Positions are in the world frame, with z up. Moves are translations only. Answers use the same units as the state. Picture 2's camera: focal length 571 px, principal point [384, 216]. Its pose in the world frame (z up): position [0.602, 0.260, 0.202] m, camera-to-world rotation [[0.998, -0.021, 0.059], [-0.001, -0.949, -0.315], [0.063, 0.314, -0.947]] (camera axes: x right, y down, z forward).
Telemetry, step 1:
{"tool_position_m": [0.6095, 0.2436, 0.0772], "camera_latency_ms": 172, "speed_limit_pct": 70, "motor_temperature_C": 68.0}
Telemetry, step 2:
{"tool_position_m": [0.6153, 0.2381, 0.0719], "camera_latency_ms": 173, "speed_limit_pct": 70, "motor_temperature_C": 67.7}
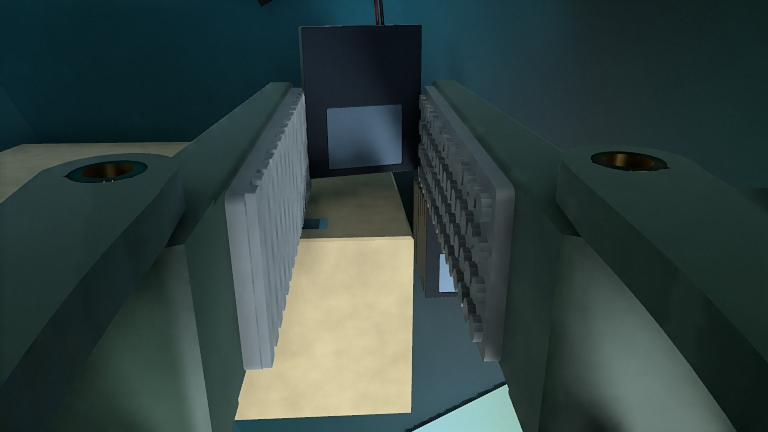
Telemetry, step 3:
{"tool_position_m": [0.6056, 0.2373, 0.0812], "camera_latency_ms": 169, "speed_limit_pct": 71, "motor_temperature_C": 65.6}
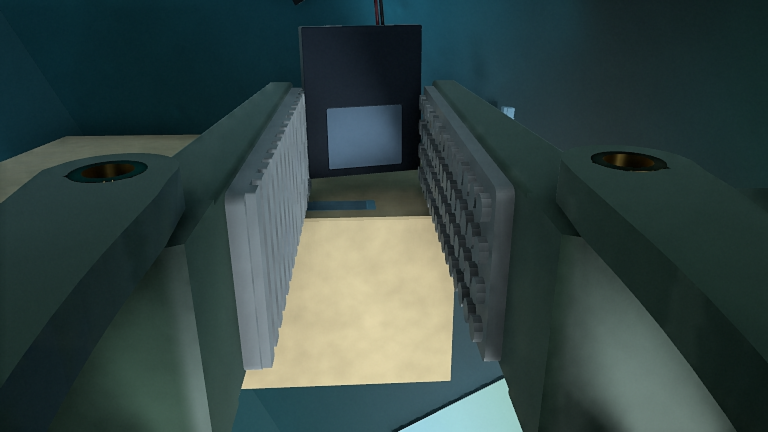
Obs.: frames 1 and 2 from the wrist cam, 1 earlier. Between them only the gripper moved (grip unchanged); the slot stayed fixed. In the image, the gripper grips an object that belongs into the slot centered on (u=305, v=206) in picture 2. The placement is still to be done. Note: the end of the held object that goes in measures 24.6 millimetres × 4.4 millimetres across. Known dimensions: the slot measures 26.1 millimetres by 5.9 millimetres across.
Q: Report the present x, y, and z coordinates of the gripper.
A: [0.6056, 0.2373, 0.0812]
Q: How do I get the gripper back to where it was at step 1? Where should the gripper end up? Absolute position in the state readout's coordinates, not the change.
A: [0.6095, 0.2436, 0.0772]
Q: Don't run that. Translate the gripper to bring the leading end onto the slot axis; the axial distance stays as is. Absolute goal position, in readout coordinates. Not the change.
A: [0.5931, 0.2373, 0.0882]
